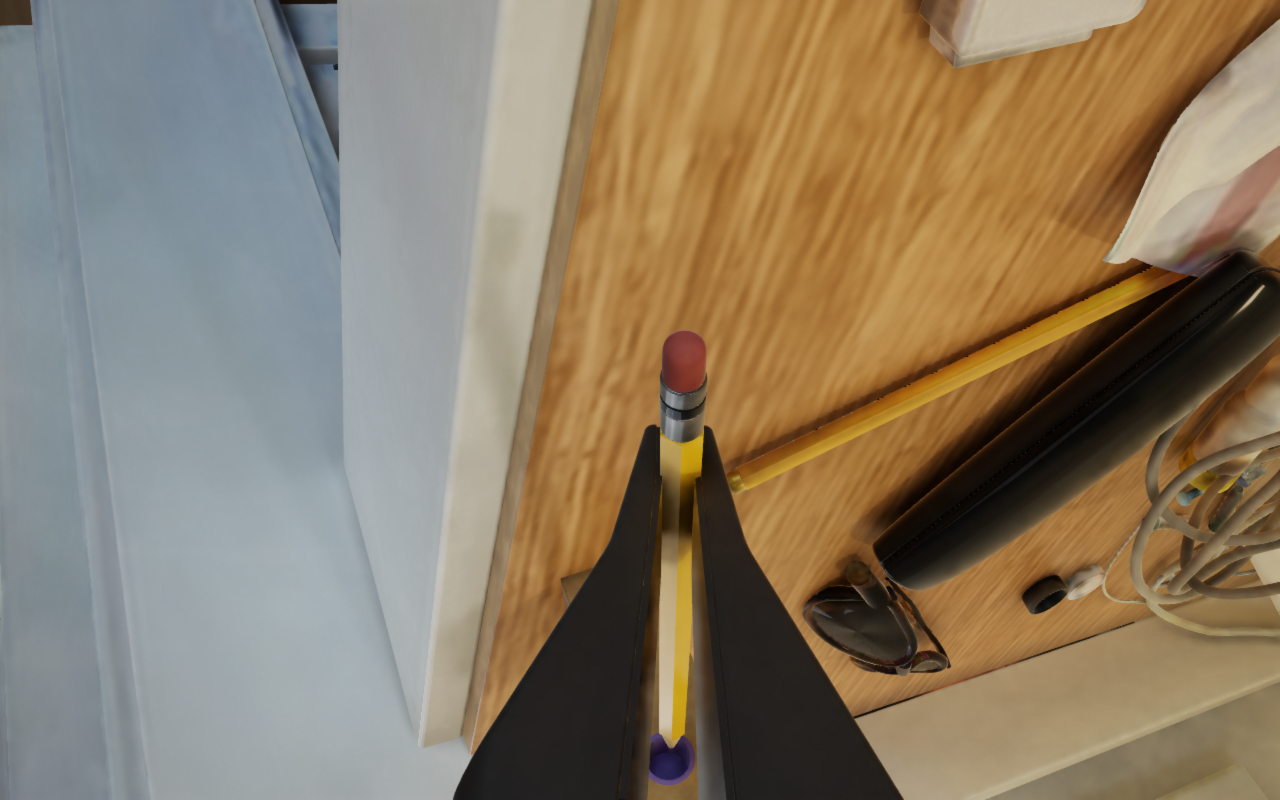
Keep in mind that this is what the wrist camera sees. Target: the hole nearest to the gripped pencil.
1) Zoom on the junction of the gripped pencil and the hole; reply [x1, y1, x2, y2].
[610, 690, 720, 800]
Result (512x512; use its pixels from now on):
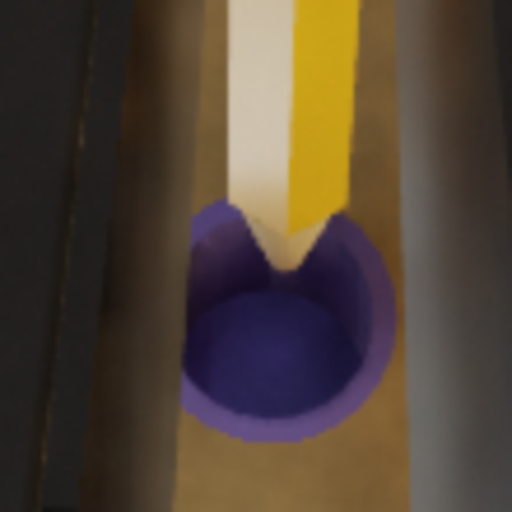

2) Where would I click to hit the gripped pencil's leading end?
(285, 253)

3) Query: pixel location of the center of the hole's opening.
(270, 314)

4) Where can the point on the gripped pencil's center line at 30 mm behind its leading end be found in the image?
(291, 78)

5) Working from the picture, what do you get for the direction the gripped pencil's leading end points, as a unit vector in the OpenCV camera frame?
[0.01, 0.58, 0.81]

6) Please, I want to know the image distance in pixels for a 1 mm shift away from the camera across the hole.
16.9

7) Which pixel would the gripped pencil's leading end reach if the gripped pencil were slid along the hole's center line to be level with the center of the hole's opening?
(284, 275)

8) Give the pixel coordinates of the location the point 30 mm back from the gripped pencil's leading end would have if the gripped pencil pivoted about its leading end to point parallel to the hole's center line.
(290, 62)

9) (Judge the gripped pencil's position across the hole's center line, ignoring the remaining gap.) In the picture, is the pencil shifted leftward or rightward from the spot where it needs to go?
It's shifted rightward.

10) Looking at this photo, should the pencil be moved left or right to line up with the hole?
It should be moved left.

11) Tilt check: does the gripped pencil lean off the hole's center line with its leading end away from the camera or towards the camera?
Away

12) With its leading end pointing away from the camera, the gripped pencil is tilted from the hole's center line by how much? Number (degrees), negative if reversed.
+1.6

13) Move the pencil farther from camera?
No
